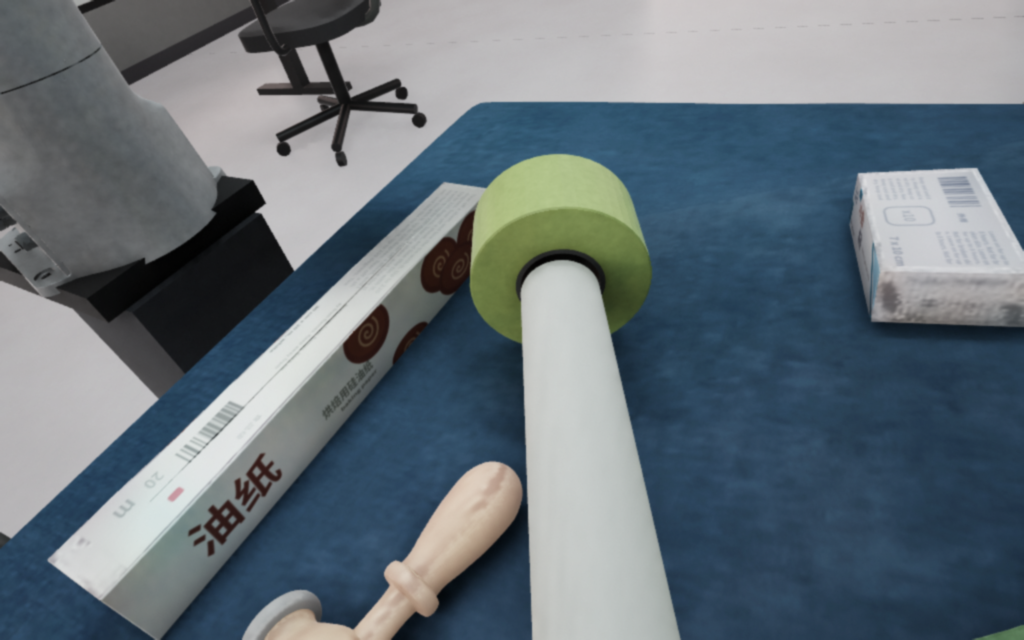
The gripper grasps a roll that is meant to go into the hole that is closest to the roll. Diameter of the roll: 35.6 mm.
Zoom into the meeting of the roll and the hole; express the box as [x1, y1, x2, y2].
[370, 170, 740, 540]
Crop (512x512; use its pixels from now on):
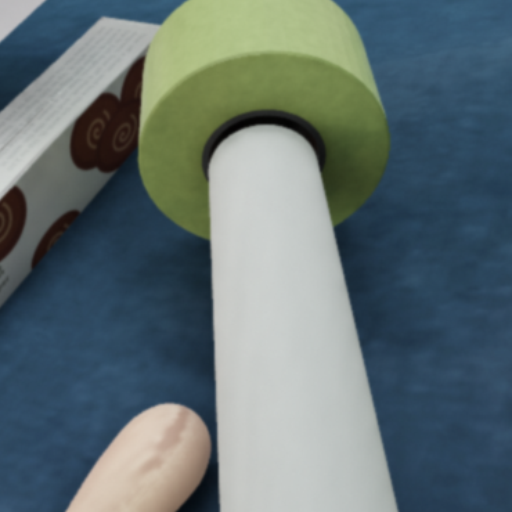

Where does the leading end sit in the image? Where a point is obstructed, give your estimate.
(263,171)

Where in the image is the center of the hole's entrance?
(263,160)

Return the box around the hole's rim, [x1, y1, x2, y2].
[208, 115, 318, 201]

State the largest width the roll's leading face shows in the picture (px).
110 px

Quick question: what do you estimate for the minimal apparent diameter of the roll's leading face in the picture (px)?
89 px

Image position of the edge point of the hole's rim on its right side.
(318,153)

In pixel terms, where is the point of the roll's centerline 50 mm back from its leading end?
(276,273)

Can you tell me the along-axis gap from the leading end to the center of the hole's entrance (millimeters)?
6 mm

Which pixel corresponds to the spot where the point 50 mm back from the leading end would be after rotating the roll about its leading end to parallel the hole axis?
(276,286)

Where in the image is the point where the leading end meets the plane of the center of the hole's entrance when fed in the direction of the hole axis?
(261,159)

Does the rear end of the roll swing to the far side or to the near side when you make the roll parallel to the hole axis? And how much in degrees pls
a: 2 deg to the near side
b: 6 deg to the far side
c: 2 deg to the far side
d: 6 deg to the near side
b

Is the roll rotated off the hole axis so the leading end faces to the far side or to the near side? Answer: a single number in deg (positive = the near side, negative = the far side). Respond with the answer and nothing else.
-6

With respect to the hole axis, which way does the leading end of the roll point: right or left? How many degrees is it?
left, 1 deg
